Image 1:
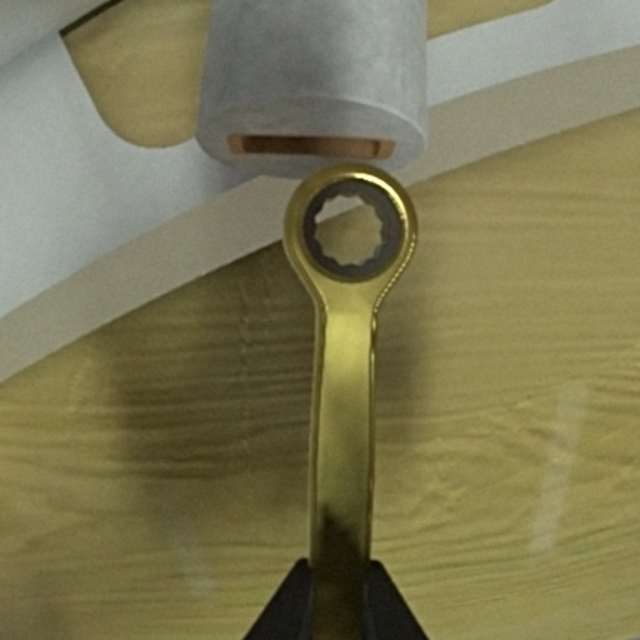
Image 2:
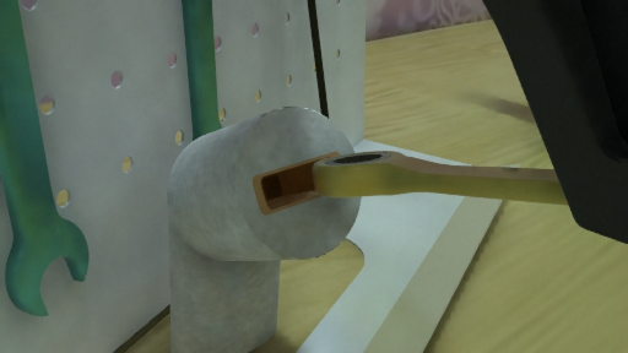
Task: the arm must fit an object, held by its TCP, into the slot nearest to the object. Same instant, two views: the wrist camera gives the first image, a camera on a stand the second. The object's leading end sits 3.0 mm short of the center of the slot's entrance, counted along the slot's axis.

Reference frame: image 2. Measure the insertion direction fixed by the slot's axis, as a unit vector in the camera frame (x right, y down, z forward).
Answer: [-0.56, 0.11, 0.82]

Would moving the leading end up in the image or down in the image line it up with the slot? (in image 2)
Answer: down

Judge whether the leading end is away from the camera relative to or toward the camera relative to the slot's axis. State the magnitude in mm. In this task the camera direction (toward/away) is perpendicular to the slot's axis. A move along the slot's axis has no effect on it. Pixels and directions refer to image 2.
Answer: away, 7 mm

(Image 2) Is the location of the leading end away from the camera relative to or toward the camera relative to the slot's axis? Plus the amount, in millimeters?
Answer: away, 7 mm

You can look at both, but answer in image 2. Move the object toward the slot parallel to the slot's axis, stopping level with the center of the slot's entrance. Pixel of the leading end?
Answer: (323, 172)

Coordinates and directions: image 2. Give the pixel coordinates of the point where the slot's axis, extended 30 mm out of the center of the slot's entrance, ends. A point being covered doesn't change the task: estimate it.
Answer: (380, 167)

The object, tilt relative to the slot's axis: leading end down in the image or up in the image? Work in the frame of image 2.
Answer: up

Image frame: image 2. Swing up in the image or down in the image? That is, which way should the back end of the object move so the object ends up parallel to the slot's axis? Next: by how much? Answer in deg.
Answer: up, 9°

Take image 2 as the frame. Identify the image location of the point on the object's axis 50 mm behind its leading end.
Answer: (495, 181)

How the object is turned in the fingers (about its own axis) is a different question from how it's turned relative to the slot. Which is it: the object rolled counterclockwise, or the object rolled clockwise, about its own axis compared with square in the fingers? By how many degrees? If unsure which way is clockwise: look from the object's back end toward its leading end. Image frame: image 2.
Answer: clockwise, 7°

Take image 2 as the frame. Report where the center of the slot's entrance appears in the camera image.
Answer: (302, 182)

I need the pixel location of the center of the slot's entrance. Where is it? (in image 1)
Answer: (310, 145)

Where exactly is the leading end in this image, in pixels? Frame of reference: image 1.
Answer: (352, 163)

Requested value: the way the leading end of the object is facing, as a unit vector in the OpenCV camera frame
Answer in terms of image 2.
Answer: [-0.60, -0.05, 0.80]

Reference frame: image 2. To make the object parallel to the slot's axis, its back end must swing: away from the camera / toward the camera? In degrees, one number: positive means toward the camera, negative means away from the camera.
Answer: +1

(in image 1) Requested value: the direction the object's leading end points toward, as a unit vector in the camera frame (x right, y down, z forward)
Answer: [0.04, -0.98, -0.20]

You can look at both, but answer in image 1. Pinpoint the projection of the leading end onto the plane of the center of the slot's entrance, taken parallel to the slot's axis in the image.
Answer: (352, 146)

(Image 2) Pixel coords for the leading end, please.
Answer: (330, 171)

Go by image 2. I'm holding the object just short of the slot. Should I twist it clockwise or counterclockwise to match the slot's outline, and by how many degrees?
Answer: Counterclockwise, 3 degrees.

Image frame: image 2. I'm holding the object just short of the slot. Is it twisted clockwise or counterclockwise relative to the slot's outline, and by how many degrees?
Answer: Clockwise, 3 degrees.

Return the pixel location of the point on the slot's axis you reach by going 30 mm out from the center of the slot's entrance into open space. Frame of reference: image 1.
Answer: (303, 327)

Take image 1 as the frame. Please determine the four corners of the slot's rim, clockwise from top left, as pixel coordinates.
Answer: (239, 135), (383, 140), (376, 157), (244, 153)
